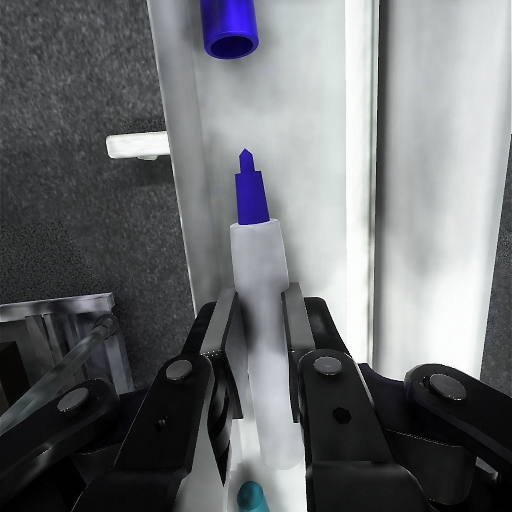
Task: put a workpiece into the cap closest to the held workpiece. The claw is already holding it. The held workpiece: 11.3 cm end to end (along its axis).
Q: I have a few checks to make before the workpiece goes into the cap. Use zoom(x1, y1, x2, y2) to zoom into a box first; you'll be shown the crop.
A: zoom(130, 0, 400, 270)
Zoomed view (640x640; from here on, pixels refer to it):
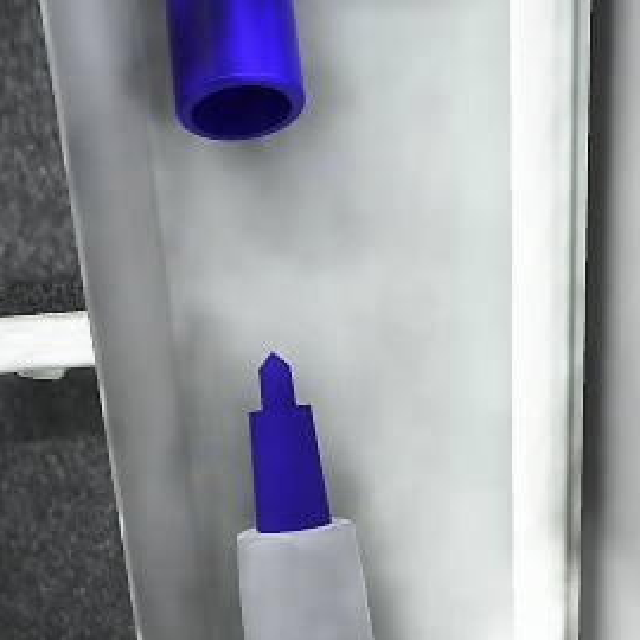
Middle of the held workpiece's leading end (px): (272, 350)
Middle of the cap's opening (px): (241, 112)
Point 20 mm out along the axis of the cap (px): (263, 296)
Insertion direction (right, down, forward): [-0.11, -0.96, -0.24]
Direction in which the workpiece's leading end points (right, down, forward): [-0.12, -0.96, -0.24]
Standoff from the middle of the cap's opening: 27 mm
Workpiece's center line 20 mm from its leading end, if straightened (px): (291, 511)
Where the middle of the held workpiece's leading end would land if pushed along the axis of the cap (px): (243, 104)
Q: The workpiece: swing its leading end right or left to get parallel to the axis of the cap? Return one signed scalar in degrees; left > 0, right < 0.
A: -1
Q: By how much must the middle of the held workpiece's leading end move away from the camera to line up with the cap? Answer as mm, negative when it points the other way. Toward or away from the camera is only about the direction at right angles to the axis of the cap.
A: +2
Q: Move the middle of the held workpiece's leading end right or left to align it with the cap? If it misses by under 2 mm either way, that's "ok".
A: ok
